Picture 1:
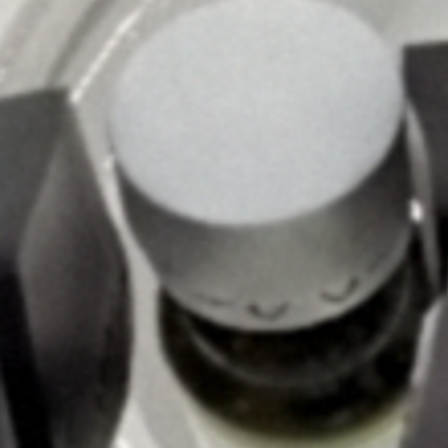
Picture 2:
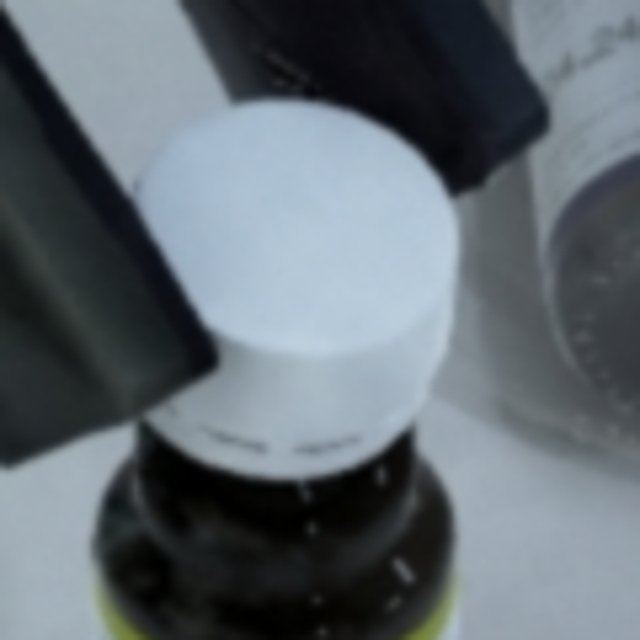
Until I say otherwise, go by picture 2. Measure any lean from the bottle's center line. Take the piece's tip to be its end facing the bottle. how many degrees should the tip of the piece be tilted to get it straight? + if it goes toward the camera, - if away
+8°
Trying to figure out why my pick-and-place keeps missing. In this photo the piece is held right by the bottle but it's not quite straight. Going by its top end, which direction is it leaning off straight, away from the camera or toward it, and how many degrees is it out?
Toward the camera, 8°
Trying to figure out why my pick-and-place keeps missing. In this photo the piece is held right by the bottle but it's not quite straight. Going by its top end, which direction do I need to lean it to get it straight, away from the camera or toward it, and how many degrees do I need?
Away from the camera, 8°
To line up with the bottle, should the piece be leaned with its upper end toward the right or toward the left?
Its upper end should be leaned toward the left.
